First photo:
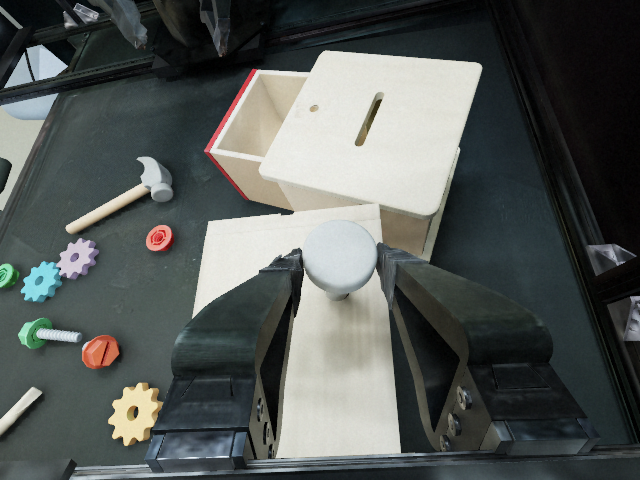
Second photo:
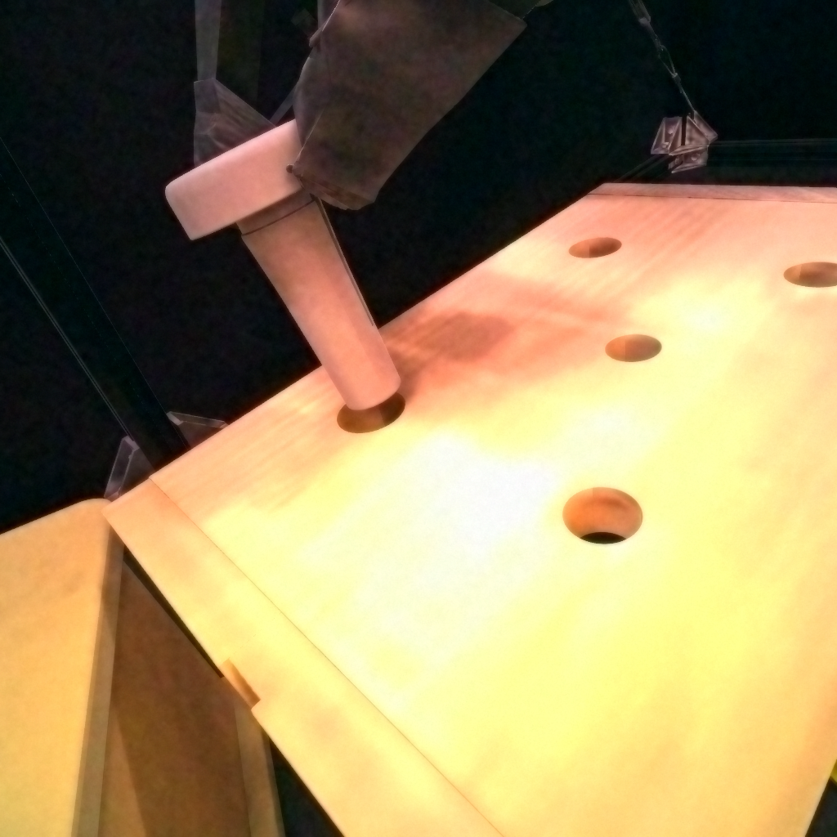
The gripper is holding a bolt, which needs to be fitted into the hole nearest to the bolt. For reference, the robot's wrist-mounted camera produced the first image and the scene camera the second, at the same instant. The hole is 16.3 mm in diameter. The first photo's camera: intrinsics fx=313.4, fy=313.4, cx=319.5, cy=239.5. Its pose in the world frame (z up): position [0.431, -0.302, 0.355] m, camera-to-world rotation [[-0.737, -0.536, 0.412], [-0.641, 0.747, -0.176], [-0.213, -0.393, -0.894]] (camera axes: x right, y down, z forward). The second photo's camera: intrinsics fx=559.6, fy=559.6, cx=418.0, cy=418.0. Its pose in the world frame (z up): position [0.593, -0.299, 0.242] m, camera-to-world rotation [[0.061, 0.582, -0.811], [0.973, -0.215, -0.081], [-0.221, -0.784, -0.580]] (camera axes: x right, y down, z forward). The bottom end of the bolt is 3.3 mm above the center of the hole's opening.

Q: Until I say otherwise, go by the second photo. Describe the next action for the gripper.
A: Tilt the bolt's top 9° to the right and 8° nearer to the camera, pivoting on its leading end. Move the bolt 2.1 mm to the left and 1.3 mm nearer to the camera. Then guide it straight in.
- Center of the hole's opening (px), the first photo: x=337, y=287
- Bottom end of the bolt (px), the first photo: x=336, y=290
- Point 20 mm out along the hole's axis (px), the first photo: x=331, y=278
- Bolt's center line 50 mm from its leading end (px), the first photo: x=339, y=255
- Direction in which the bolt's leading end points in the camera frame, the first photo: [0.02, 0.46, 0.89]
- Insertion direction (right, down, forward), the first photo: [0.21, 0.39, 0.89]
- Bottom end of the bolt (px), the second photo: x=374, y=393
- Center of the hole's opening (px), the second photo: x=370, y=410
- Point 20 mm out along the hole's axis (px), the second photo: x=345, y=335
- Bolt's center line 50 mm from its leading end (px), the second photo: x=260, y=178
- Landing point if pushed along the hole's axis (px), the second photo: x=378, y=404
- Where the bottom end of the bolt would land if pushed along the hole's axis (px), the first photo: x=337, y=291
